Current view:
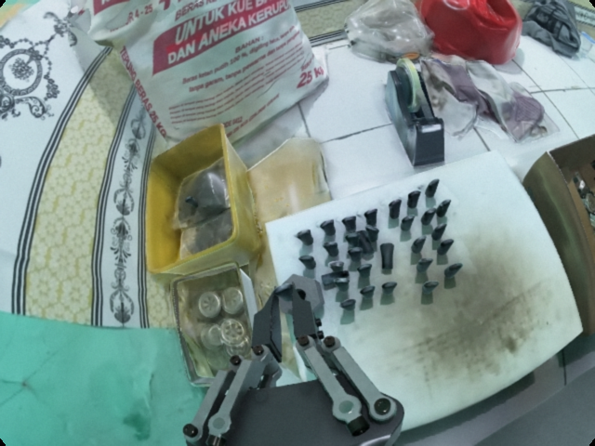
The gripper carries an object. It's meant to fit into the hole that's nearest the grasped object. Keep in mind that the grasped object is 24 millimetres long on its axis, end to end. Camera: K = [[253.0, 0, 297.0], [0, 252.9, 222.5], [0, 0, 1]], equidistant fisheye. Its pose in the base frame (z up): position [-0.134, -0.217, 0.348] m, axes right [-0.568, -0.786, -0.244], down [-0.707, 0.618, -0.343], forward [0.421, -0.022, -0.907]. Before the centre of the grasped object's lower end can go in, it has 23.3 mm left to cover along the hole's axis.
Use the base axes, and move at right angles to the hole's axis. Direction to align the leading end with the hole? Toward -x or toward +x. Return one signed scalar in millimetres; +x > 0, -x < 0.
-0.3

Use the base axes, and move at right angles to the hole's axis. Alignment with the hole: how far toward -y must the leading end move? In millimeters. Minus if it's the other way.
1.7

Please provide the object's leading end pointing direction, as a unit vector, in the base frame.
[-0.03, 0.12, -0.99]

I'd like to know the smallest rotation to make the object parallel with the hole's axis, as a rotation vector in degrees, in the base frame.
[-7, -2, 0]

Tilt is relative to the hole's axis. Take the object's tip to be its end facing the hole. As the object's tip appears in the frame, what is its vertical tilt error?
Tip tilted down

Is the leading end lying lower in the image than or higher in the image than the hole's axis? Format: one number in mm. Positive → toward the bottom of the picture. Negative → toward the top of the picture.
0.8

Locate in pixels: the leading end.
[288, 294]

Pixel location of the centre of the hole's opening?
[298, 296]

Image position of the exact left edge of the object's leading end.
[281, 294]

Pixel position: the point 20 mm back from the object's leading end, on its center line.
[282, 289]

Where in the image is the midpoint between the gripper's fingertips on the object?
[284, 285]

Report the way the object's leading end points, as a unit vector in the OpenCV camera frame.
[0.16, 0.44, 0.88]

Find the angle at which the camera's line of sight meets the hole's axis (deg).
15°

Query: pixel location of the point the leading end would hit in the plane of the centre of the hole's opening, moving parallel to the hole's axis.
[296, 297]
